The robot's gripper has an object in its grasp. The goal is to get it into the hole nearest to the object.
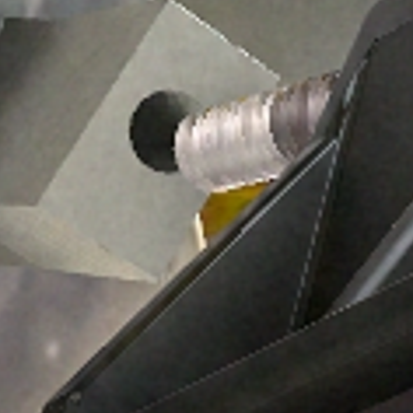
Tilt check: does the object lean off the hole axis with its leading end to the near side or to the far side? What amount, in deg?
Near side, 15°
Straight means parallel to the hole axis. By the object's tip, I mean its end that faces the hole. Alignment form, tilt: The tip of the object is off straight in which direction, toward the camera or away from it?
The tip is off straight by 15° toward the camera.
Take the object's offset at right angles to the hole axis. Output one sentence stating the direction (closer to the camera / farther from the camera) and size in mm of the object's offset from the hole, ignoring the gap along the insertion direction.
The object is 5 mm closer to the camera.
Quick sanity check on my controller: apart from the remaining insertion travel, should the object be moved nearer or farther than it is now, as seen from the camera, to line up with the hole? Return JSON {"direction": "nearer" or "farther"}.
{"direction": "farther"}
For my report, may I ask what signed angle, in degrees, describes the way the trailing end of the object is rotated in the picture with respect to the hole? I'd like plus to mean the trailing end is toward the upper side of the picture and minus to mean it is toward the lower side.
+8°
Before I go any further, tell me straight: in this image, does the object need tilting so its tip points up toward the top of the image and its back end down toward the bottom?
Yes
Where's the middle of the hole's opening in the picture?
[170, 131]
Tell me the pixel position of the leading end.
[203, 152]
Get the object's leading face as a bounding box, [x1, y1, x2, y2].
[168, 111, 237, 194]
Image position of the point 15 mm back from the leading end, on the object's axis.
[289, 129]
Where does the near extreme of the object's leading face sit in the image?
[168, 152]
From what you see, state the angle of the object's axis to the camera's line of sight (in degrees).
39°
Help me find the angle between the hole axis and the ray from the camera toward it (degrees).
22°
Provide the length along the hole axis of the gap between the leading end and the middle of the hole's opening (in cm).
2.1 cm
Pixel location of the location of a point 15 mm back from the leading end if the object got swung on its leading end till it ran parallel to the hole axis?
[259, 151]
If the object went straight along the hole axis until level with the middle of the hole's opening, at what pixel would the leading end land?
[135, 154]
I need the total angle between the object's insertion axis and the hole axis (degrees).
17°
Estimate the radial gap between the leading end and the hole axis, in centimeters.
0.5 cm
